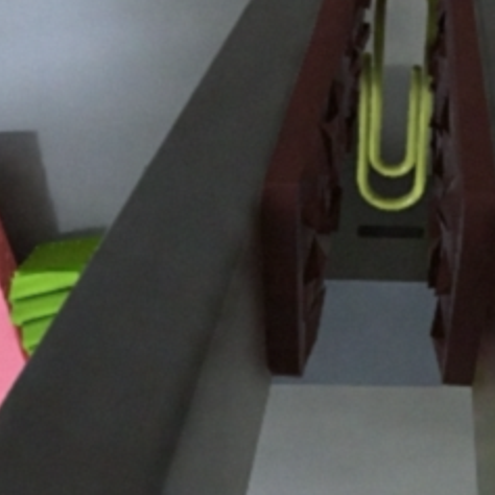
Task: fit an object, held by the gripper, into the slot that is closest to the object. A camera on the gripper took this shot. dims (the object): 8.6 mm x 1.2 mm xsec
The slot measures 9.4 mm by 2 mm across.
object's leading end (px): (389, 208)
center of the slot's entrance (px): (390, 231)
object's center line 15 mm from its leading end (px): (395, 110)

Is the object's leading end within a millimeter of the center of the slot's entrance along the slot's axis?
no
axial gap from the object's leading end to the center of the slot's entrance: 6.4 mm
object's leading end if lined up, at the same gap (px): (392, 197)
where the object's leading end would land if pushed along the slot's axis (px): (387, 243)

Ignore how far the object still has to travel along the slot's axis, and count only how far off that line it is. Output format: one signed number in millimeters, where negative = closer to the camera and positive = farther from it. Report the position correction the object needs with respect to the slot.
1.8

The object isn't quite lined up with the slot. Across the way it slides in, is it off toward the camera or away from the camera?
toward

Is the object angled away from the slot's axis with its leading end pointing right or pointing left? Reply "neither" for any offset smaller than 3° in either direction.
neither

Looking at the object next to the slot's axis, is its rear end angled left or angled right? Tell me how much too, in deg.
0°

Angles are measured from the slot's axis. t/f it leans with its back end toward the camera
false

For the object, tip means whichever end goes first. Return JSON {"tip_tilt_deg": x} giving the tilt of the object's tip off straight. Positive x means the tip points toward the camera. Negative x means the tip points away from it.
{"tip_tilt_deg": 4}
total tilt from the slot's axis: 4°
